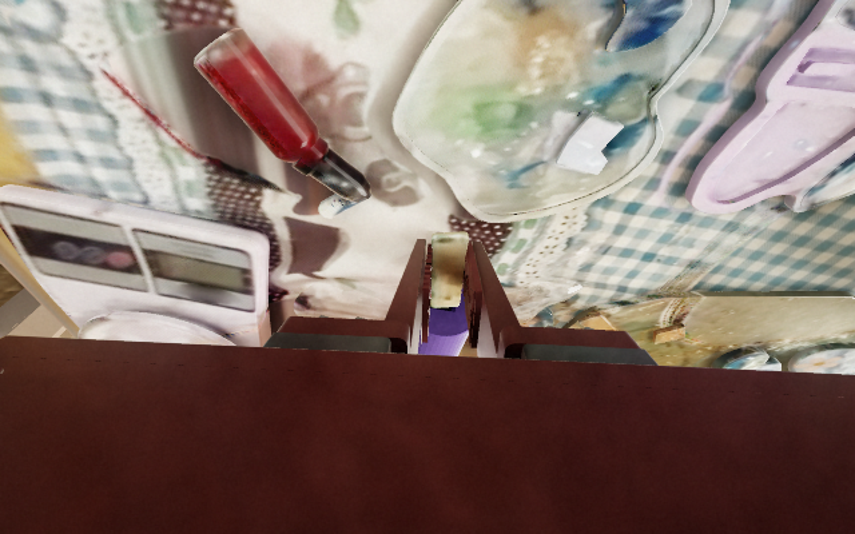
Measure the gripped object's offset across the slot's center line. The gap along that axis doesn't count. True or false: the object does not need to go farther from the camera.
False
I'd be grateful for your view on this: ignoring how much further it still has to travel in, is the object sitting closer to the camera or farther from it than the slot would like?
closer
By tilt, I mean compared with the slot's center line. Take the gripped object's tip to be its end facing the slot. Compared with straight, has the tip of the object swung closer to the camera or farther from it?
closer
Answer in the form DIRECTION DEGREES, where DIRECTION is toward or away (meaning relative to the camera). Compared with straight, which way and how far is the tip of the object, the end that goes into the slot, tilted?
toward 6
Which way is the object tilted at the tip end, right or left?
Right
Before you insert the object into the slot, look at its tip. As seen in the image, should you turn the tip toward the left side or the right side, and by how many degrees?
The left side, 13 degrees
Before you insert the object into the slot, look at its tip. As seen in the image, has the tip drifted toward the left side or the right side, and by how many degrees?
The right side, 13 degrees
